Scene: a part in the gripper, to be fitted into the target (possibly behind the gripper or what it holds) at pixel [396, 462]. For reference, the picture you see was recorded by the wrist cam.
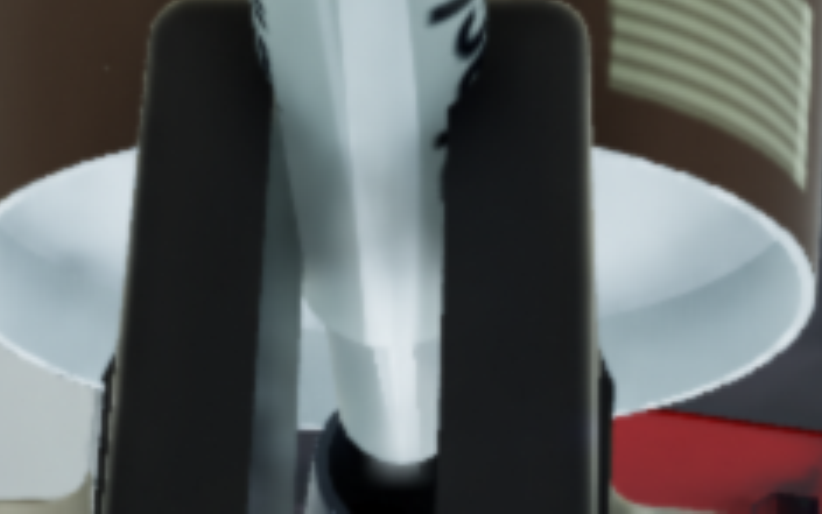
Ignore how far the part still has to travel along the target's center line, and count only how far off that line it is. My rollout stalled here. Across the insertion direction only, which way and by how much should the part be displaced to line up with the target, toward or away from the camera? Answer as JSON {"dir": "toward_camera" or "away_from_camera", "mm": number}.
{"dir": "away_from_camera", "mm": 1.9}

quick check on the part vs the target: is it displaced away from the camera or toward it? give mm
toward the camera, 1.9 mm

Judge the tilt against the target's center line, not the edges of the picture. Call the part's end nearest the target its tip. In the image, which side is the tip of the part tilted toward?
Right

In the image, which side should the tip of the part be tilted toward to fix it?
Left

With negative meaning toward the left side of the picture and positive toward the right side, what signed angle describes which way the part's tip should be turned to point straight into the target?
-5°
